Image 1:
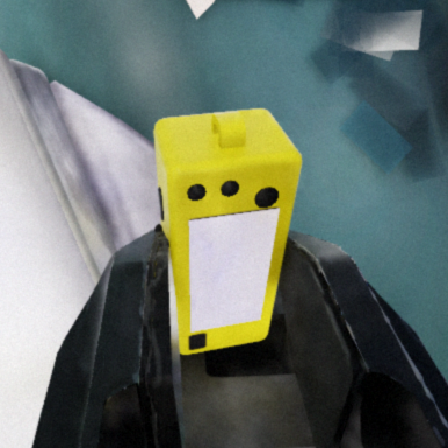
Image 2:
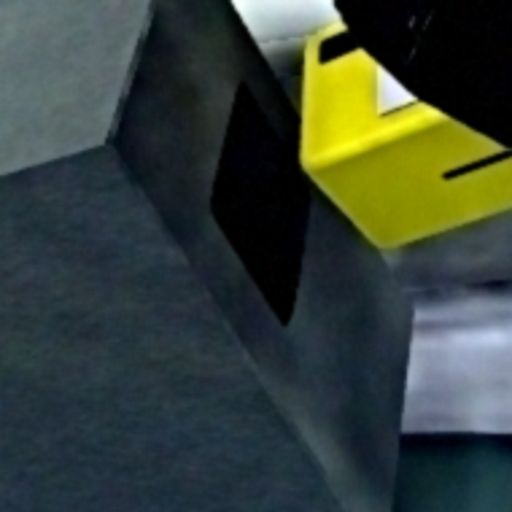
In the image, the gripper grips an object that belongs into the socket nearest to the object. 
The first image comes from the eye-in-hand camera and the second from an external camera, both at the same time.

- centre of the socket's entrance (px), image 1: (250, 342)
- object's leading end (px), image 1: (215, 320)
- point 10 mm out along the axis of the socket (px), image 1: (253, 319)
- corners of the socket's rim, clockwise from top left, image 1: (201, 315), (287, 311), (307, 373), (206, 378)
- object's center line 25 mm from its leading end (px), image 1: (218, 261)
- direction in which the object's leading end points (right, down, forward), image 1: [0.00, 0.73, 0.68]
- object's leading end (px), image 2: (338, 144)
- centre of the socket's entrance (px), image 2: (264, 202)
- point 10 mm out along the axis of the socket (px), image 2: (336, 183)
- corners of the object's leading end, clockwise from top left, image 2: (300, 36), (378, 122), (377, 257), (294, 169)
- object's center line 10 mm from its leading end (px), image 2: (407, 118)
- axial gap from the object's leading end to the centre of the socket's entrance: 0.008 m
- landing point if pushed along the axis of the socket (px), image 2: (280, 161)
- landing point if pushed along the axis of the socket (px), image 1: (214, 339)
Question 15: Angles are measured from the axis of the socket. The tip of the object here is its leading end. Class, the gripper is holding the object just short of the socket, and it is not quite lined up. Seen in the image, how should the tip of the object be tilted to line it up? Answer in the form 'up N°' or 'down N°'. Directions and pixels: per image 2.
up 6°
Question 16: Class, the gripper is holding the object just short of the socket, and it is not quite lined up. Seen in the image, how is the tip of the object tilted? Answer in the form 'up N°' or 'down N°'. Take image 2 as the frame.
down 6°
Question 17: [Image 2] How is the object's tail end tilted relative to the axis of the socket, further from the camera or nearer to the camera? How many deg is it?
4° nearer
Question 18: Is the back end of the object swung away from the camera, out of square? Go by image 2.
No
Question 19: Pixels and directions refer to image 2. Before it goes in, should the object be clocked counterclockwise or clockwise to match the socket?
clockwise
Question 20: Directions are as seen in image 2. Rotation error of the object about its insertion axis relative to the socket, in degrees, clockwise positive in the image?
-9
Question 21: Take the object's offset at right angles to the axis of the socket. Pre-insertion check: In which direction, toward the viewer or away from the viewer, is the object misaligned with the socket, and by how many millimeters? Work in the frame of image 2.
Away from the viewer, 10 mm
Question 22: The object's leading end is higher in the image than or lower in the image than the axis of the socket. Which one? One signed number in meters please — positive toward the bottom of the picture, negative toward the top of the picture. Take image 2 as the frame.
-0.005
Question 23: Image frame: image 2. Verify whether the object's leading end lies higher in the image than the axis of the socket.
yes
